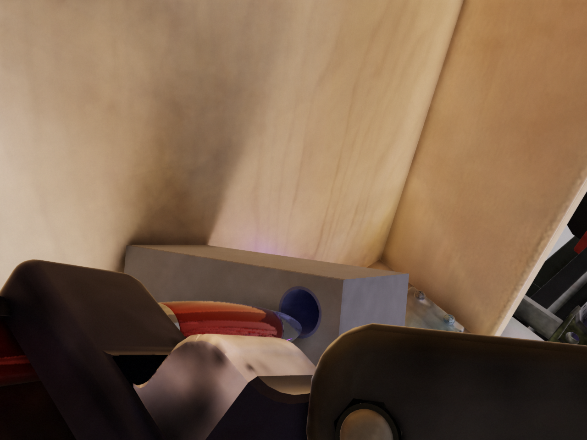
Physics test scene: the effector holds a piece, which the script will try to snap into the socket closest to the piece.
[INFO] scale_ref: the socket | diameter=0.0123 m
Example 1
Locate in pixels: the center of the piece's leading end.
[296, 328]
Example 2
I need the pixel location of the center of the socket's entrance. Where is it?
[299, 312]
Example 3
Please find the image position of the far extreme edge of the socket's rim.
[281, 315]
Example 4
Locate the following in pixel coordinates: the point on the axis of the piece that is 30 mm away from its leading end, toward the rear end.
[229, 332]
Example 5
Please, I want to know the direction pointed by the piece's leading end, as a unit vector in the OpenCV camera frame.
[0.49, 0.14, 0.86]
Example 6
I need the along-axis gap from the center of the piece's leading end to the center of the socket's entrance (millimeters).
2.0 mm
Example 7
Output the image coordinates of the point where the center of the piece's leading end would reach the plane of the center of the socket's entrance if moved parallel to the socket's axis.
[300, 327]
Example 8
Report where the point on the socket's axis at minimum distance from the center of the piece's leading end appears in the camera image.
[295, 312]
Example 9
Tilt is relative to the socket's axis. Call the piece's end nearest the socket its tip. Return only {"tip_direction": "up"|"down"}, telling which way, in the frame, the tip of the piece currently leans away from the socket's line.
{"tip_direction": "down"}
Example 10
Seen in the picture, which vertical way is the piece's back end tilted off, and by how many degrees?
Up, 3.9°
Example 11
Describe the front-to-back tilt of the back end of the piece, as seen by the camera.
Leaning toward the camera
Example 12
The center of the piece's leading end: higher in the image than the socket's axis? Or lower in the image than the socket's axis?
Lower
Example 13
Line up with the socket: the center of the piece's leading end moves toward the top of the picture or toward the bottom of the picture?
Up
